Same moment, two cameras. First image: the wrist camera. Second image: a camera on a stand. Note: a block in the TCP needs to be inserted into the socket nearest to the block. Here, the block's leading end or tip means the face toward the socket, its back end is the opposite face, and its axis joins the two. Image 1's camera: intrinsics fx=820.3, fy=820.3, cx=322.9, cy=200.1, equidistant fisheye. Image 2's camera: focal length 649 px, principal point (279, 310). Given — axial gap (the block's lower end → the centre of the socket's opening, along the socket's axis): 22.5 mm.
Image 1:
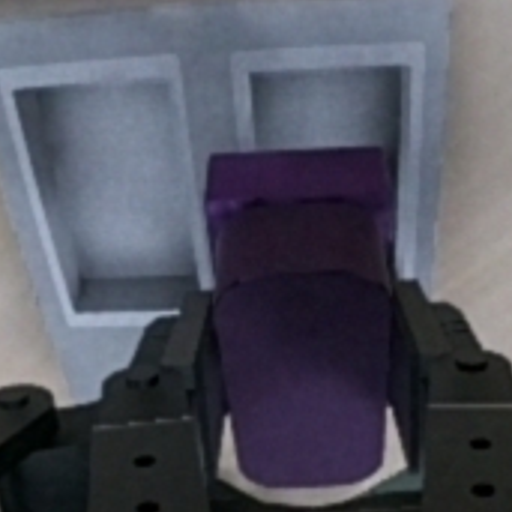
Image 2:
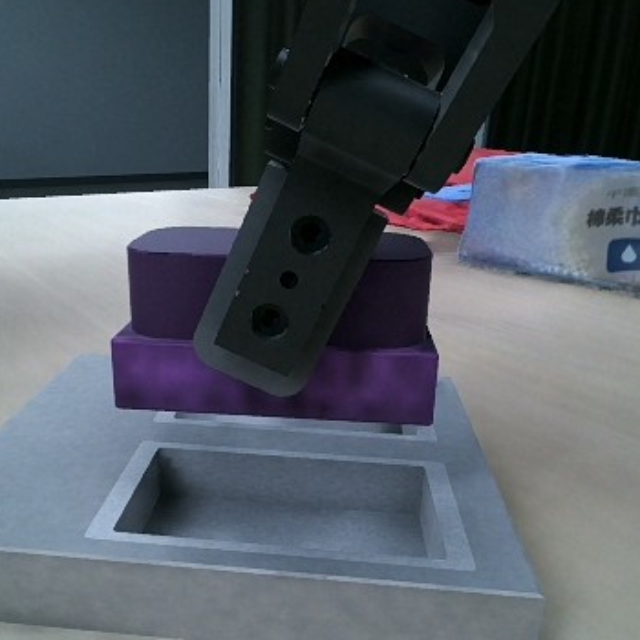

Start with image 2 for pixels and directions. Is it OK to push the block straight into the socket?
No. Move the block 2 mm to the right and 8 mm toward the viewer. Then guide it straight in.
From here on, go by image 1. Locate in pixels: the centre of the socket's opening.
(331, 197)
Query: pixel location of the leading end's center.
(301, 275)
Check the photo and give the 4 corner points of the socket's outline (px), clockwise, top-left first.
(244, 71), (411, 64), (402, 299), (265, 307)
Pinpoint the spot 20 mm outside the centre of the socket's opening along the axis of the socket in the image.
(337, 255)
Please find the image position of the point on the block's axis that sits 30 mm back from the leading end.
(307, 390)
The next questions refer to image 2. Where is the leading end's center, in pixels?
(278, 385)
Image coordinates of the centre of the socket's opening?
(283, 495)
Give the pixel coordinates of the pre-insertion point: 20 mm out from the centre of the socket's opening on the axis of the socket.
(287, 412)
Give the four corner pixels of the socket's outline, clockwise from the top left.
(157, 446), (425, 466), (448, 560), (111, 531)
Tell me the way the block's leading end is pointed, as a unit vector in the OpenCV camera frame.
[-0.01, 0.95, 0.30]
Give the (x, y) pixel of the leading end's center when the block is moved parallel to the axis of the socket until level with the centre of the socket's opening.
(274, 476)
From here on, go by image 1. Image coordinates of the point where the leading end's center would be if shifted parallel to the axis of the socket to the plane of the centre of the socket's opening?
(298, 209)
